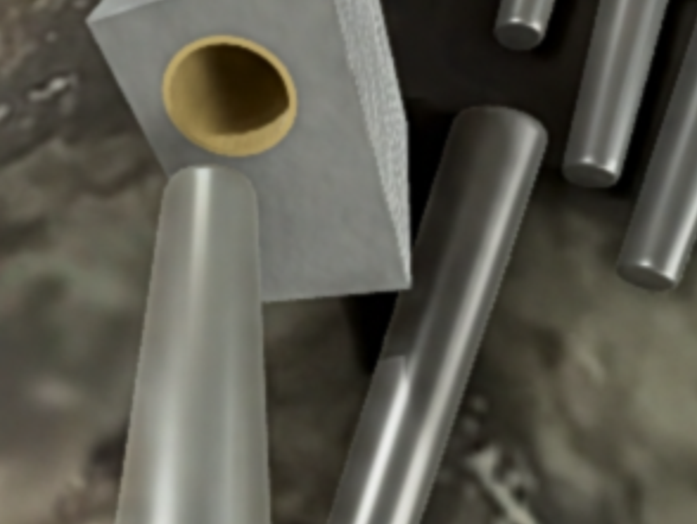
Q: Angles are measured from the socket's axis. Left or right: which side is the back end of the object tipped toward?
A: Right

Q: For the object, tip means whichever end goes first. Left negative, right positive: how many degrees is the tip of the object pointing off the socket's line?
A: -12.6°

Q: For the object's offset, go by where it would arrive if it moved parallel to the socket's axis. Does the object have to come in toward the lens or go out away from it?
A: in

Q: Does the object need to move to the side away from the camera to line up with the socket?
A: No

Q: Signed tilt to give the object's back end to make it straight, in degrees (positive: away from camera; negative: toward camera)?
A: -7.7°

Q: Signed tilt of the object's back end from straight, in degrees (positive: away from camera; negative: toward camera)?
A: +7.7°

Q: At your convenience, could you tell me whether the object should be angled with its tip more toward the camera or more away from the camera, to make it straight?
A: Away
